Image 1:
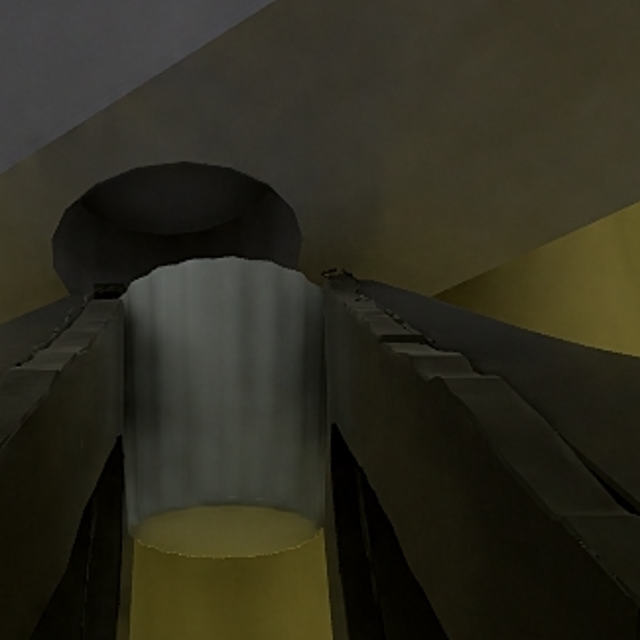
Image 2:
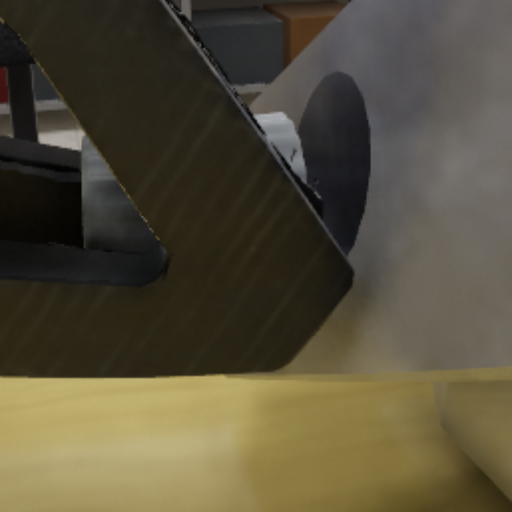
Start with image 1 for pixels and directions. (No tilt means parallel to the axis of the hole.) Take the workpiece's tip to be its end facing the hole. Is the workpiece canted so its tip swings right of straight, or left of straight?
Right

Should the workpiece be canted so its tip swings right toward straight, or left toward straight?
Left

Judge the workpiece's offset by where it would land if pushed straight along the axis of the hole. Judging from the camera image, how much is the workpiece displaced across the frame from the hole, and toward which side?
3.3 mm toward the right

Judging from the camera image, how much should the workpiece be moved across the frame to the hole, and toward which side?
3.3 mm toward the left

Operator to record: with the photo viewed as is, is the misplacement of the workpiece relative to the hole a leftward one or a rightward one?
Rightward

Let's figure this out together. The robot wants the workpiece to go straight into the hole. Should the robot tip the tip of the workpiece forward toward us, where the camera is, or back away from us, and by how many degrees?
Back away from us, 10 degrees.

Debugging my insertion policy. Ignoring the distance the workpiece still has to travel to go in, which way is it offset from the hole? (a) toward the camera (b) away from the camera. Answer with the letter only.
b

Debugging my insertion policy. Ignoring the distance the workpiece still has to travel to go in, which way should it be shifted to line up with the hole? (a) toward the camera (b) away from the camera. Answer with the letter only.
a

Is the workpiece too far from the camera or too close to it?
Too far from the camera, by 2.2 mm.
